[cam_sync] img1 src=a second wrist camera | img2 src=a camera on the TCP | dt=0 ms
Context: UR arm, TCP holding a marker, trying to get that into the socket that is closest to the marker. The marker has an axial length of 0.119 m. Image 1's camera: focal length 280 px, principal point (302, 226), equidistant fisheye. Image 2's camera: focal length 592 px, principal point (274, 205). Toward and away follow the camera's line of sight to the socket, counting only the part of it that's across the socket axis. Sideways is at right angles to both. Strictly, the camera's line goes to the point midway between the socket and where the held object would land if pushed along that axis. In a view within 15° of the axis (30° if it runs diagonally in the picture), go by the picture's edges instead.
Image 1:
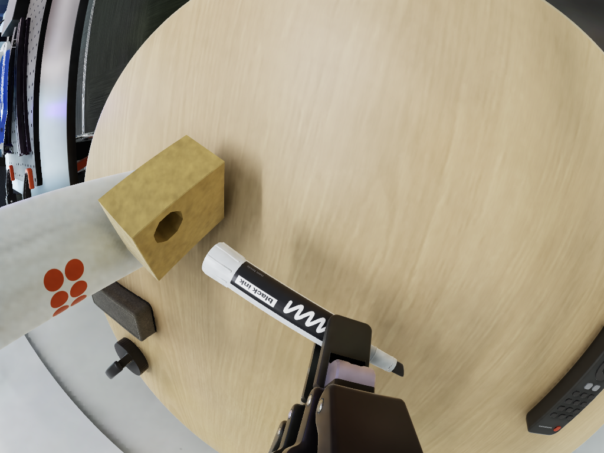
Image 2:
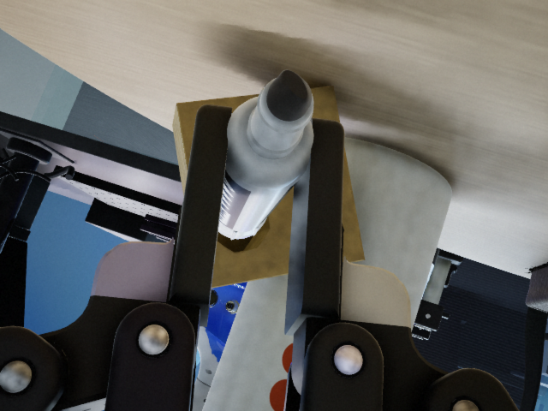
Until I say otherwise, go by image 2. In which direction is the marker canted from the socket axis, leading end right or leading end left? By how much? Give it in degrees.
Right, 5°
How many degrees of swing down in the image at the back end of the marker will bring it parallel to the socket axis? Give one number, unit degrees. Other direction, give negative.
3
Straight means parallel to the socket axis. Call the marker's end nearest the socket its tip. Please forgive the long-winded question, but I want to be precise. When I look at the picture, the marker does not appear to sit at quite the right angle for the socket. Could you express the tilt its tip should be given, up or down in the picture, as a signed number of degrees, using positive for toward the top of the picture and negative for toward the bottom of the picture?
+3°
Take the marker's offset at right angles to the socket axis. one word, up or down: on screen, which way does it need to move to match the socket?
down
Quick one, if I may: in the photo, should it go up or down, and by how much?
Down, 1.0 mm
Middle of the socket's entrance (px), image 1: (168, 227)
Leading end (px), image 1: (212, 257)
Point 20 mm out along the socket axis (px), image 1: (191, 247)
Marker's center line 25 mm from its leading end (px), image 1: (250, 282)
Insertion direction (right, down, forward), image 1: [-0.80, -0.58, 0.14]
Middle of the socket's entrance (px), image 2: (240, 222)
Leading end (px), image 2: (237, 210)
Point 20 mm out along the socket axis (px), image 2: (249, 217)
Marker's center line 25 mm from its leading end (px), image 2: (243, 198)
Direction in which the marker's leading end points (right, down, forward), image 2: [-0.13, 0.15, 0.98]
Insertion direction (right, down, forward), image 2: [-0.21, 0.10, 0.97]
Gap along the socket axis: 3.57 cm
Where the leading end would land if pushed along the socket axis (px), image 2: (223, 219)
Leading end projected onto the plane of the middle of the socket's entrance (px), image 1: (169, 219)
